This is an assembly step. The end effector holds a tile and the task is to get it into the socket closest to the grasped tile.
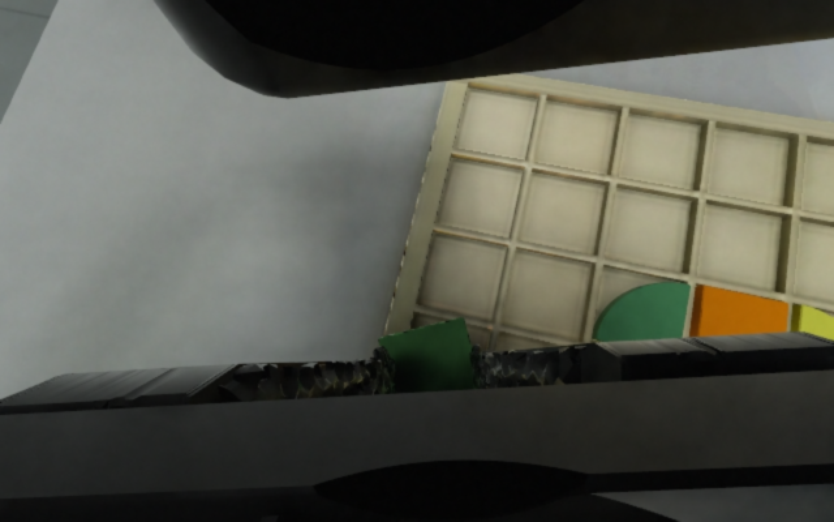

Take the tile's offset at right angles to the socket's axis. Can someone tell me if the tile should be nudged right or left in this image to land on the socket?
It should be nudged right.
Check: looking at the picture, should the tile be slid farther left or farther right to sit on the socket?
Farther right
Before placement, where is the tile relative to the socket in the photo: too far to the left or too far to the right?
It's too far to the left.
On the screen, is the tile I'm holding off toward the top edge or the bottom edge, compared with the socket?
bottom
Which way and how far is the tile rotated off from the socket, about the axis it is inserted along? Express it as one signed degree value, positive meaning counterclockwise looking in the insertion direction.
+27.2°
